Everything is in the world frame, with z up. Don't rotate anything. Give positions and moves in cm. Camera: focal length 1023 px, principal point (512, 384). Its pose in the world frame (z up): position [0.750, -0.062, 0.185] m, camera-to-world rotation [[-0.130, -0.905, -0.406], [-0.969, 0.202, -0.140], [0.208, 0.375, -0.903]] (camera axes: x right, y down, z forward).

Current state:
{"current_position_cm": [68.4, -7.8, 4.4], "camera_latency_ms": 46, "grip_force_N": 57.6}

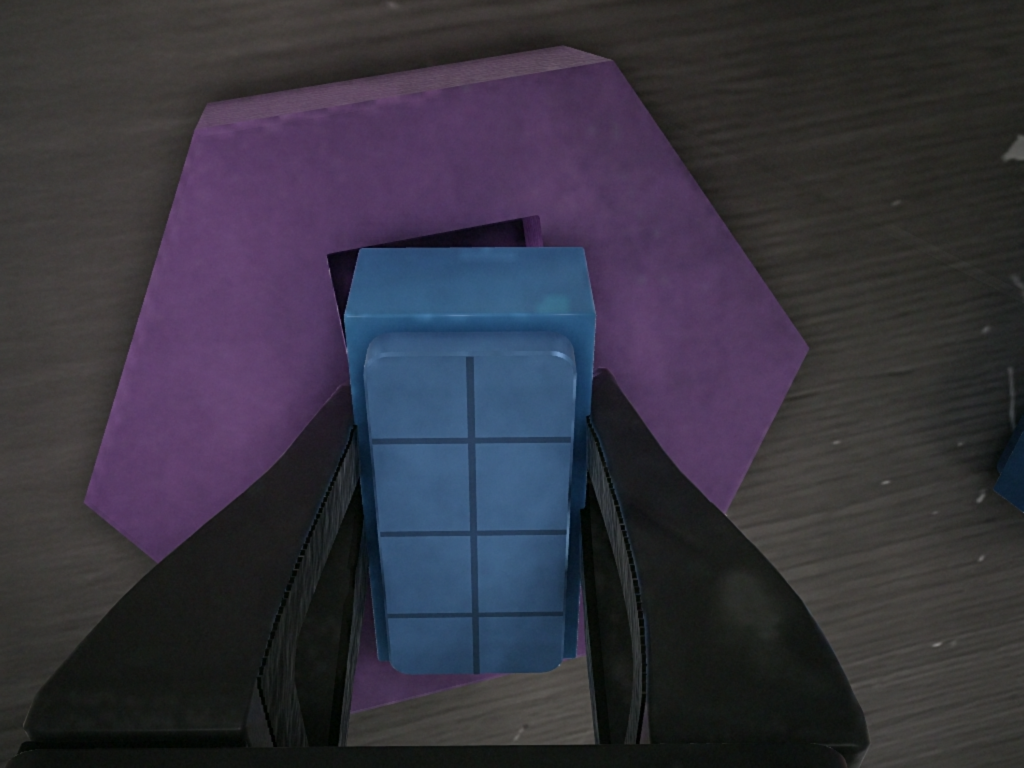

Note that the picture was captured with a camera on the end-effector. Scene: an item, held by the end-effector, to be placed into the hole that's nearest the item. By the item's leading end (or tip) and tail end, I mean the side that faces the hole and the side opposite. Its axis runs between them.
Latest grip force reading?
57.6 N
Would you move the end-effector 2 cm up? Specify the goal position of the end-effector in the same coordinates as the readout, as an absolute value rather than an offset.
[68.4, -7.8, 6.4]
